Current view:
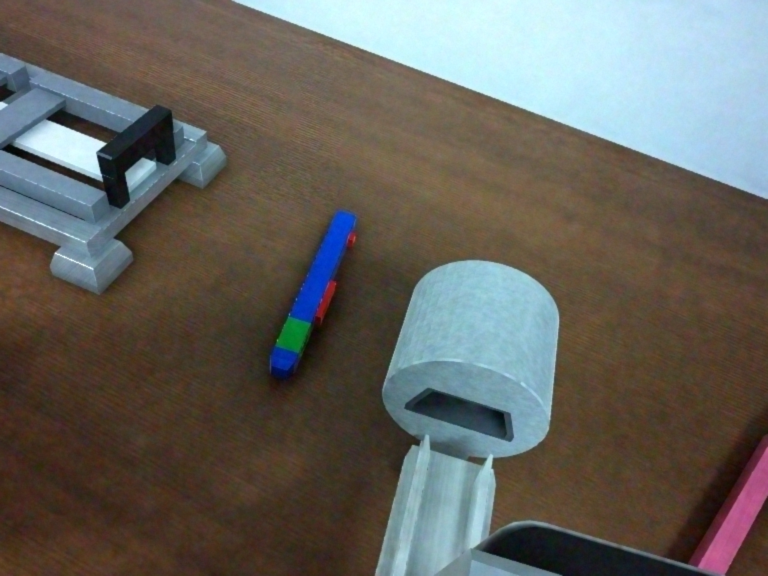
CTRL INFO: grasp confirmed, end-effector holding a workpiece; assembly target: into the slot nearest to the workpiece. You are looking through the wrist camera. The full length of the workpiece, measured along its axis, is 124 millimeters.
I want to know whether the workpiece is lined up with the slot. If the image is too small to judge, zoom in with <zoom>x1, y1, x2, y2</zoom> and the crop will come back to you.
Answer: <zoom>290, 286, 580, 576</zoom>
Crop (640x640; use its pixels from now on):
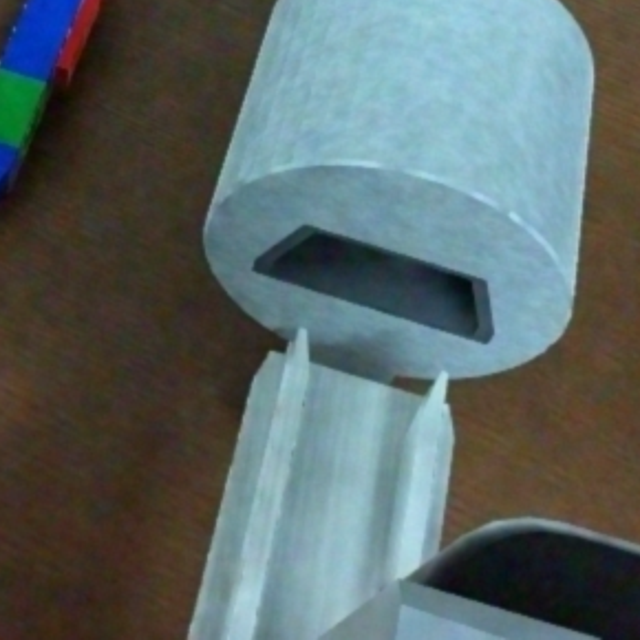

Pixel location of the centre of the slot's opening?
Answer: (381, 280)

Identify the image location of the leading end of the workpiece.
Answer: (364, 367)

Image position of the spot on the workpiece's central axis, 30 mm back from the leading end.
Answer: (325, 571)

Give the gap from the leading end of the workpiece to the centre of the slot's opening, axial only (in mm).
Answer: 12.5 mm

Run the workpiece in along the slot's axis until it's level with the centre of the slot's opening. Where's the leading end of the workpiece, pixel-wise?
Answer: (379, 294)

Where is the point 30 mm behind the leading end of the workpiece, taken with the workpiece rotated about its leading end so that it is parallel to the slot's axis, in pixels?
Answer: (323, 569)

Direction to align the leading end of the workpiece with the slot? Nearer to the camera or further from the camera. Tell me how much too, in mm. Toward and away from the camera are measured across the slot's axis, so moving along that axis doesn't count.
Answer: Nearer, 3.8 mm

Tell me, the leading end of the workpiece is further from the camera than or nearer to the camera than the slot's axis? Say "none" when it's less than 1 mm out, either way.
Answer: Further

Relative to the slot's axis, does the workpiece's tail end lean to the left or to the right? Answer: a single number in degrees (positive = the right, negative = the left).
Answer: 0.6

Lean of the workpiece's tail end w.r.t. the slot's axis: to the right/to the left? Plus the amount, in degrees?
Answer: Right, 0.6 deg
